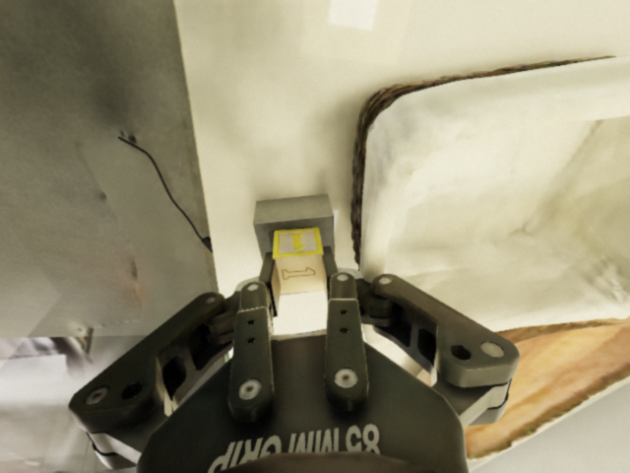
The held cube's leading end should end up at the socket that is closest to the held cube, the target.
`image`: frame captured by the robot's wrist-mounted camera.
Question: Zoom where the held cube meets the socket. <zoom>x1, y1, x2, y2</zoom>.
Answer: <zoom>240, 190, 340, 290</zoom>
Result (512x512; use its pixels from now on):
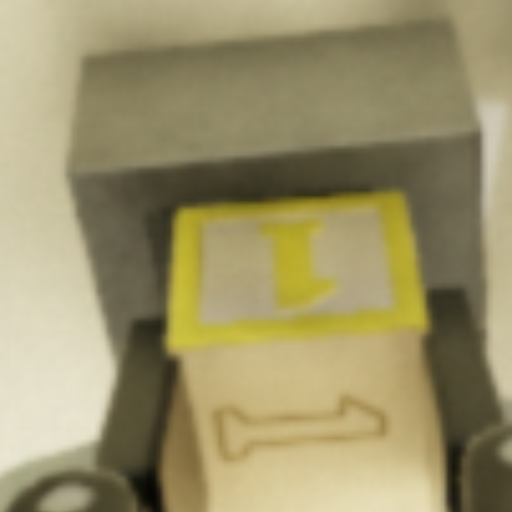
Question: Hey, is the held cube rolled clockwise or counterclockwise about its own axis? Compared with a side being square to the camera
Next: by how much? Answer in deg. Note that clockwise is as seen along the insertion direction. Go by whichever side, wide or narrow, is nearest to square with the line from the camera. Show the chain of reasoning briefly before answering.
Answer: Across its leading end, its midline runs from (187, 299) to (408, 282)
Square to the camera, that would run from (187, 296) to (408, 286)
So it's rolled about 2° counterclockwise
=> counterclockwise, 2°
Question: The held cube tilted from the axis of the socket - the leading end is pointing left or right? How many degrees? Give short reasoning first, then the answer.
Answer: Leading end at (298, 291)
30 mm back along its center line: (304, 438)
If it were straight, that would be at (309, 451)
The difference has a component of 4.5 px left
At about 8.41 px/mm, that's 4.5 / 8.41 = 0.5 mm
Its rear end leans asin(0.5 / 30) = 1° that way, so its leading end points right
=> right, 1°
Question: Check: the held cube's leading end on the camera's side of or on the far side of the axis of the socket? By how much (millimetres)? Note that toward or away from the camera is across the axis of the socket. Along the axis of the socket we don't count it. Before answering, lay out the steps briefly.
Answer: Leading end at (298, 291), socket at (272, 289)
Gap along the axis ≈ 2.9 mm
Pushed straight in, it lands at (297, 277)
Its miss has a component of 9.8 px towards the camera
Scale that way ≈ 5.55 px/mm
Offset = 9.8 / 5.55 = 1.8 mm
=> camera's side, 1.8 mm
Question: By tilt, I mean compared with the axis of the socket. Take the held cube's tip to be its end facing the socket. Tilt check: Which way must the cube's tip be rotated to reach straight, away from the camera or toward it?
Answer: The tip must be rotated 4° toward the camera.
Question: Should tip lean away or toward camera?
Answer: toward
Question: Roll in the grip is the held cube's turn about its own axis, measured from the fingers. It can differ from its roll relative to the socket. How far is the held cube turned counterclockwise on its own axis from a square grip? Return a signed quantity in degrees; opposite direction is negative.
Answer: -1
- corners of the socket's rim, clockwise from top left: (141, 210), (376, 185), (390, 359), (178, 383)
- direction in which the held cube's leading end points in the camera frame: [-0.08, -0.55, 0.83]
